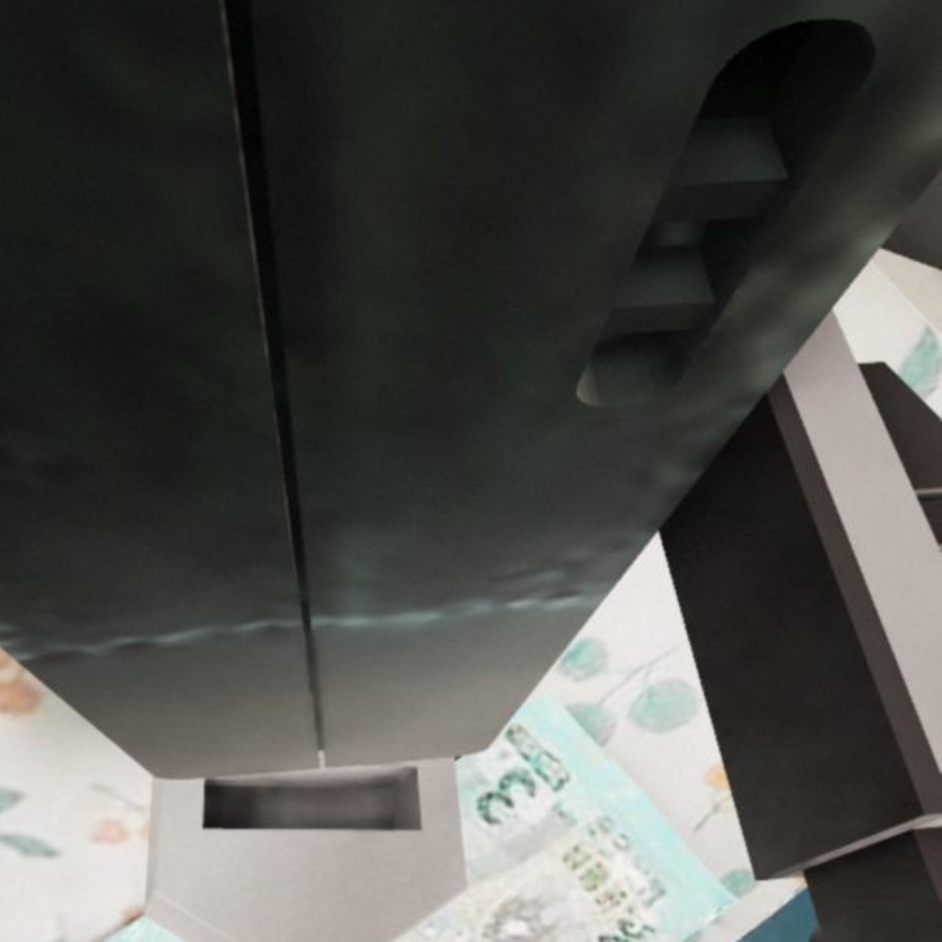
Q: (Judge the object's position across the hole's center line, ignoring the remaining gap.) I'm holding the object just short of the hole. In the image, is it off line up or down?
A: down
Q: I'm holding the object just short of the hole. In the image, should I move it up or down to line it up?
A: up
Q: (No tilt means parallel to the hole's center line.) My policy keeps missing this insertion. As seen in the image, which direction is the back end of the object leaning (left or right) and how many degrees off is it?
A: Left, 13.0 degrees
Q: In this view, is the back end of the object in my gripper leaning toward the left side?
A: Yes
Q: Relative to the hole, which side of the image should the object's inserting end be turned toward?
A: Left
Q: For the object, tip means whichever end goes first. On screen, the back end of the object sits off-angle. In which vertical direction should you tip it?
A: Up
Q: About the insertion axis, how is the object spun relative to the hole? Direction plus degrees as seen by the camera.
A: CCW 3.1°
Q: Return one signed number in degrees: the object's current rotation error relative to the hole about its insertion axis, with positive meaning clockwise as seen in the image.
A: -3.1
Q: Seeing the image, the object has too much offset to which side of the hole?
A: The left
